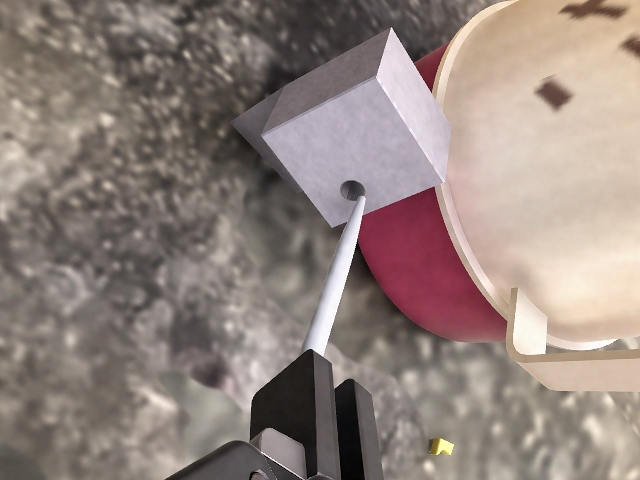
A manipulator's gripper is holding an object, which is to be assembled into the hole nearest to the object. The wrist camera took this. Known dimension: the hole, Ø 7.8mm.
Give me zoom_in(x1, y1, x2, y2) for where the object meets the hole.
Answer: zoom_in(320, 140, 440, 260)
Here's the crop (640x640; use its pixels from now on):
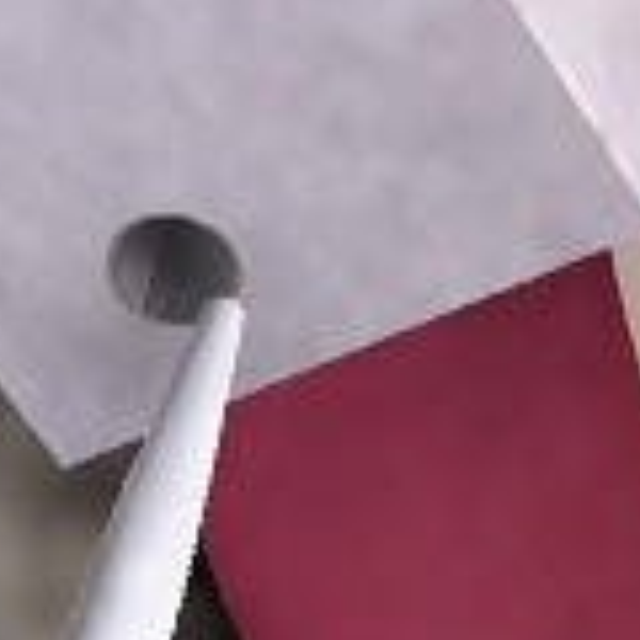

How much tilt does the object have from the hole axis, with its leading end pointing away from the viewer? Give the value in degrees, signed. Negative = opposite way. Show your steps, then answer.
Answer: If it were straight, the object would be seen about 38° from end-on
It's seen about 44° from end-on
Its tail end leans 44 - 38 = 6° away from the viewer, so its leading end points toward the viewer
Answer: -6

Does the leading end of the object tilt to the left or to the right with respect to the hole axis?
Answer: right

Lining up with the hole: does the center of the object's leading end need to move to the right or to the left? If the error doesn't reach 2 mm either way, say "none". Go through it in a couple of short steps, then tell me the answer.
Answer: Leading end at (223, 311), hole at (173, 270)
Gap along the axis ≈ 2.9 mm
Pushed straight in, it lands at (231, 284)
Its miss has a component of 59.0 px to the right
Scale that way ≈ 16.43 px/mm
Offset = 59.0 / 16.43 = 3.6 mm
Answer: left

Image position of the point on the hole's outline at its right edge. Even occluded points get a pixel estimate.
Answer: (236, 287)

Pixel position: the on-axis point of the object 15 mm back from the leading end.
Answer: (167, 485)

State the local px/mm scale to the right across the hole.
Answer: 16.4

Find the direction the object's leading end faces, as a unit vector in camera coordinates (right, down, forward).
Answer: [0.26, -0.71, 0.66]
